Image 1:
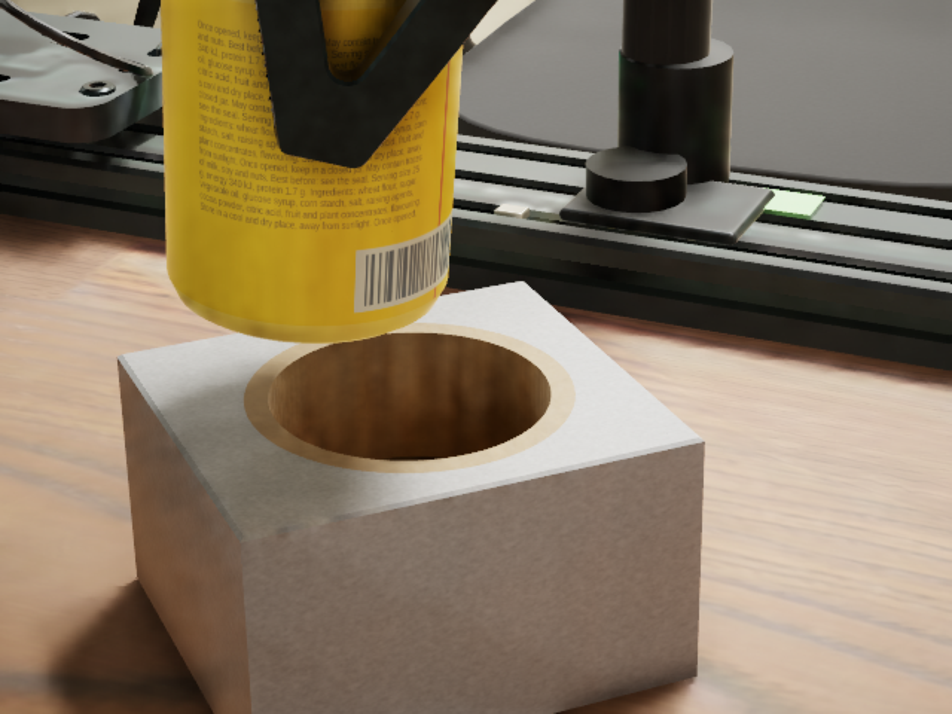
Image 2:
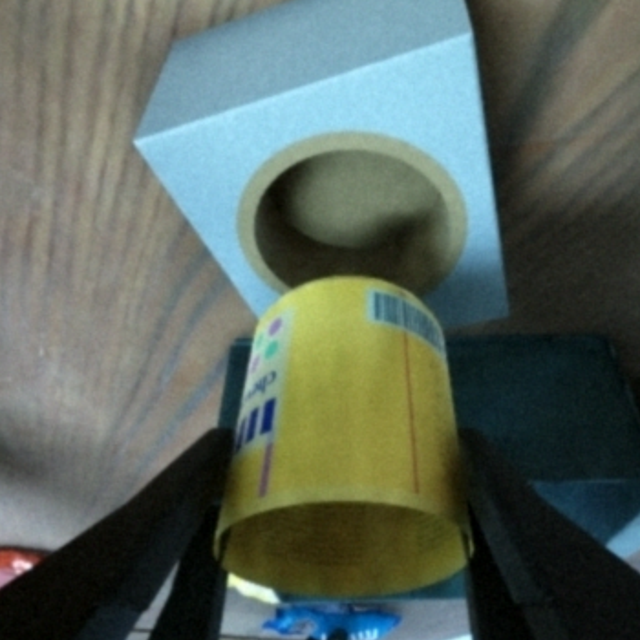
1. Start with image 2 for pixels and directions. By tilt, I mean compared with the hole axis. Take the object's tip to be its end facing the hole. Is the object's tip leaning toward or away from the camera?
It's leaning away from the camera.
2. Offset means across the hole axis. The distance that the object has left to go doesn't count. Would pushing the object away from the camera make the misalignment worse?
Yes
